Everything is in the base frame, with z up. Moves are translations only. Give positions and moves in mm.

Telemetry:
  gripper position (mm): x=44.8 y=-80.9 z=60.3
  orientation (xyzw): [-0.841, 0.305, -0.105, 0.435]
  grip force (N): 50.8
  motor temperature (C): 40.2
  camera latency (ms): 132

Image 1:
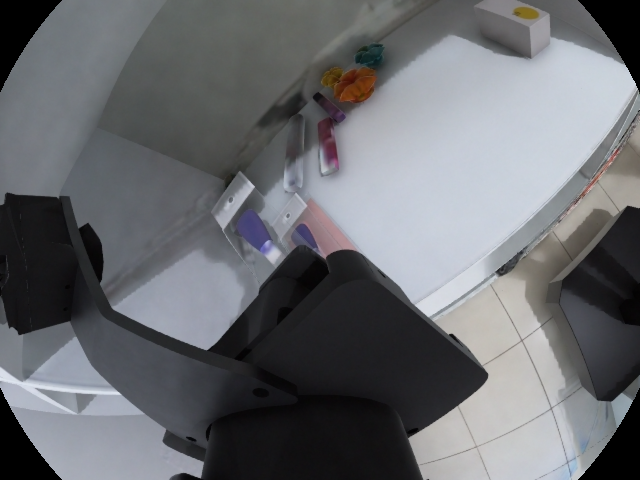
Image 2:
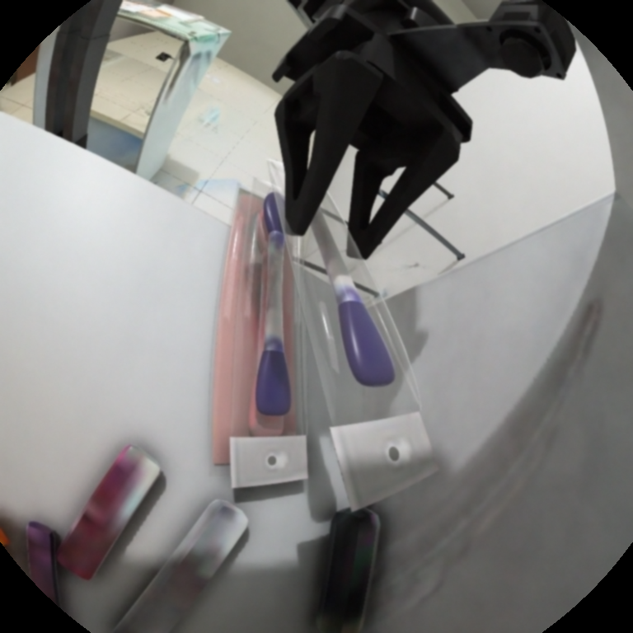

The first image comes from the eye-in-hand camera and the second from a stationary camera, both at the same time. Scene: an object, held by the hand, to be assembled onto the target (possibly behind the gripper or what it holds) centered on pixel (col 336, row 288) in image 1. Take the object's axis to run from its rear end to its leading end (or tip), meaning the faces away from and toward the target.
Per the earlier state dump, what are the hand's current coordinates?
x=44.8 y=-80.9 z=60.3

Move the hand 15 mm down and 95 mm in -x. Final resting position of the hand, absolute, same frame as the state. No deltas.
x=-50.2 y=-80.9 z=45.3

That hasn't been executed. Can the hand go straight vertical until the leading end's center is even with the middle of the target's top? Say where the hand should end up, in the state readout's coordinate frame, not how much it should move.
x=44.8 y=-80.9 z=23.4
